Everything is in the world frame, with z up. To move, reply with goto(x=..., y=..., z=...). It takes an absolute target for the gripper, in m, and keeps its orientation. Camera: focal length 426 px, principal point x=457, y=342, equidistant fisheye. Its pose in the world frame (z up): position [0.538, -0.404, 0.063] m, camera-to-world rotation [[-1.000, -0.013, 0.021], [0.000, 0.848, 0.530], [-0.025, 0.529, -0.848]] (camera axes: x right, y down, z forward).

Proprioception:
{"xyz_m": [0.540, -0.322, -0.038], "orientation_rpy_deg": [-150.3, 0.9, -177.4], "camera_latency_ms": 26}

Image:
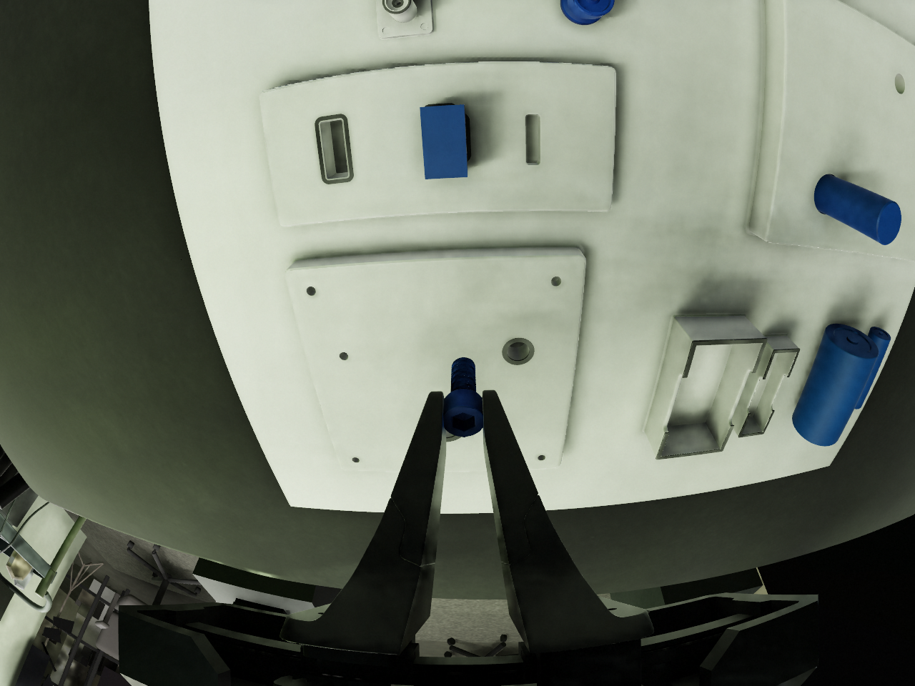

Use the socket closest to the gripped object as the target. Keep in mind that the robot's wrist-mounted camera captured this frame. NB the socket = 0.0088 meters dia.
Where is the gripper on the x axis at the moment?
0.540 m

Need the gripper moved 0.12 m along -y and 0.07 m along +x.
goto(x=0.610, y=-0.442, z=-0.038)

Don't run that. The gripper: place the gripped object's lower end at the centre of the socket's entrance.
goto(x=0.519, y=-0.316, z=-0.056)
